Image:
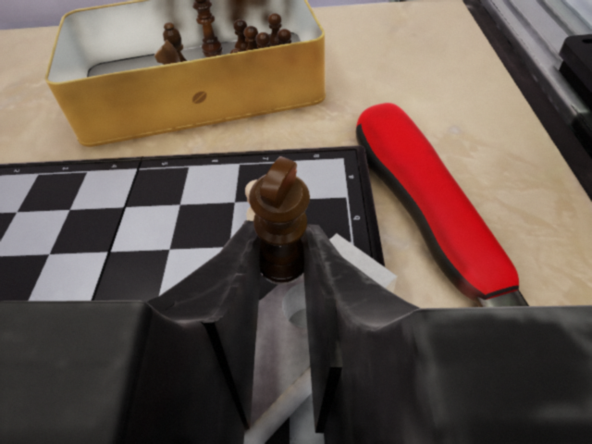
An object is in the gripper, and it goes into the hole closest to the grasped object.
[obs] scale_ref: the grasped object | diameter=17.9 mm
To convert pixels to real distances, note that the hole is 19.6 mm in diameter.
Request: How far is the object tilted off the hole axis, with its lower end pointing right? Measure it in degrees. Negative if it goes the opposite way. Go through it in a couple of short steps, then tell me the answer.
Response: Lower end at (282, 263)
50 mm back along its center line: (278, 183)
If it were straight, that would be at (267, 162)
The difference has a component of 9.7 px right
At about 3.7 px/mm, that's 9.7 / 3.7 = 2.6 mm
Its rear end leans asin(2.6 / 50) = 3° that way, so its lower end points left
Final answer: -3

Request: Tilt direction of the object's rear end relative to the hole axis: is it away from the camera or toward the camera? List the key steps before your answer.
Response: If it were straight, the object would be seen about 34° from end-on
It's seen about 25° from end-on
Its rear end leans 34 - 25 = 9° toward the camera, so its lower end points away from the camera
Final answer: toward

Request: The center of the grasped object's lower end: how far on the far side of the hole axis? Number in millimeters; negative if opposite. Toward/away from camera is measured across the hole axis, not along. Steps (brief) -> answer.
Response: Lower end at (282, 263), hole at (307, 304)
Gap along the axis ≈ 17.0 mm
Pushed straight in, it lands at (285, 287)
Its miss has a component of 19.4 px away from the camera
Scale that way ≈ 2.24 px/mm
Offset = 19.4 / 2.24 = 8.7 mm
Final answer: +8.7
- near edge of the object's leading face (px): (284, 285)
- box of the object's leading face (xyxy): [258, 242, 305, 286]
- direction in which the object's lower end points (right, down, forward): [-0.01, 0.51, 0.86]
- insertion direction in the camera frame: [0.06, 0.63, 0.77]
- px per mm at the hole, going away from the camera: 2.3
